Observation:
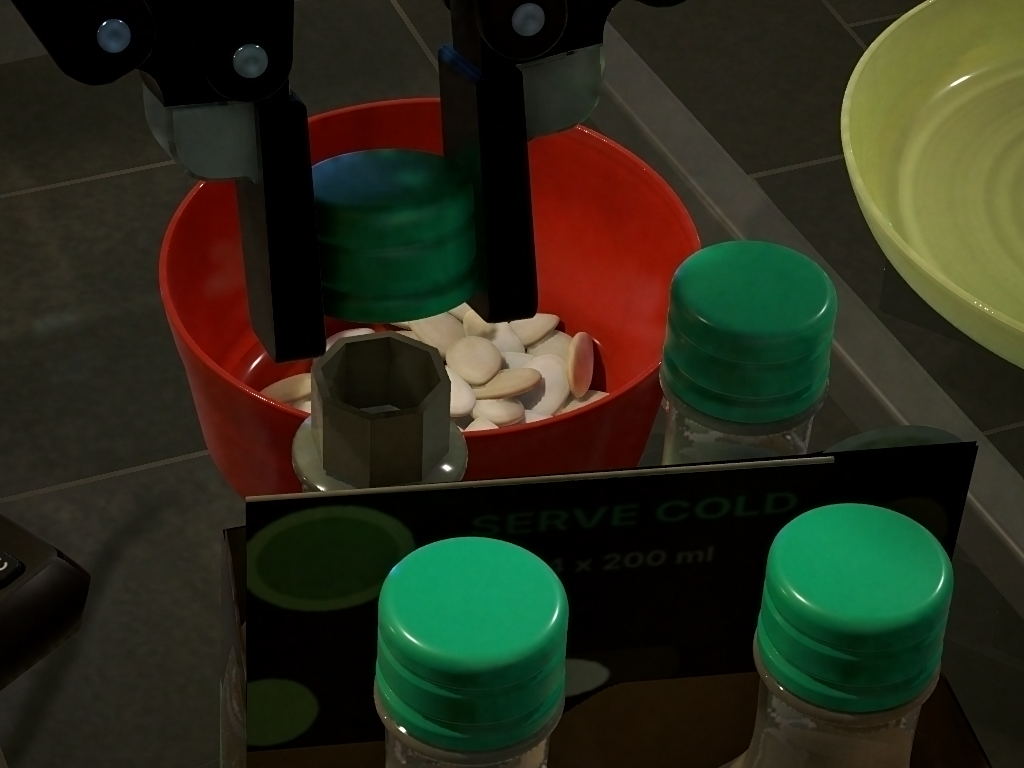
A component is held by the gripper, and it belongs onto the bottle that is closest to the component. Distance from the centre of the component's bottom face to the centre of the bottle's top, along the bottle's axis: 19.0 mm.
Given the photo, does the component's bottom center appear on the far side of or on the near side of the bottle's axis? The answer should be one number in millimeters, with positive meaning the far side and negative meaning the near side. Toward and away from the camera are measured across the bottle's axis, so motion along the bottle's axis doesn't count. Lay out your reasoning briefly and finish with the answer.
Bottom at [389, 288], bottle at [380, 374]
Gap along the axis ≈ 19.0 mm
Pushed straight on, it lands at [387, 390]
Its miss has a component of 16.3 px to the near side
Scale that way ≈ 4.39 px/mm
Offset = 16.3 / 4.39 = 3.7 mm
Final answer: -3.7
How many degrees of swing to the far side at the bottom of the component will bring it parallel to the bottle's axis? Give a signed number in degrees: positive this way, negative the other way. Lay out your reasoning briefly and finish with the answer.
If it were straight, the component would be seen about 52° from end-on
It's seen about 66° from end-on
Its upper end leans 66 - 52 = 14° to the far side, so its bottom points to the near side
Final answer: 14
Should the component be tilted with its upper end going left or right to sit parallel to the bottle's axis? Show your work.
Bottom at [389, 288]
10 mm back along its center line: [384, 223]
If it were straight, that would be at [390, 232]
The difference has a component of 6.1 px left
At about 7.13 px/mm, that's 6.1 / 7.13 = 0.9 mm
Its upper end leans asin(0.9 / 10) = 5° that way, so its bottom points right
Final answer: Right
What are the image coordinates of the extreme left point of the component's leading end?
[298, 294]
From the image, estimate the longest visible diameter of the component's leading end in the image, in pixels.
182
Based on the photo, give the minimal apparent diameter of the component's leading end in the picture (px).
73
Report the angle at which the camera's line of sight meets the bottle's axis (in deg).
50
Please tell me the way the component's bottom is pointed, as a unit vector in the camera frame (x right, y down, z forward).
[0.05, 0.90, 0.43]
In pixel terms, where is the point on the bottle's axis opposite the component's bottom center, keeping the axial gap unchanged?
[382, 272]
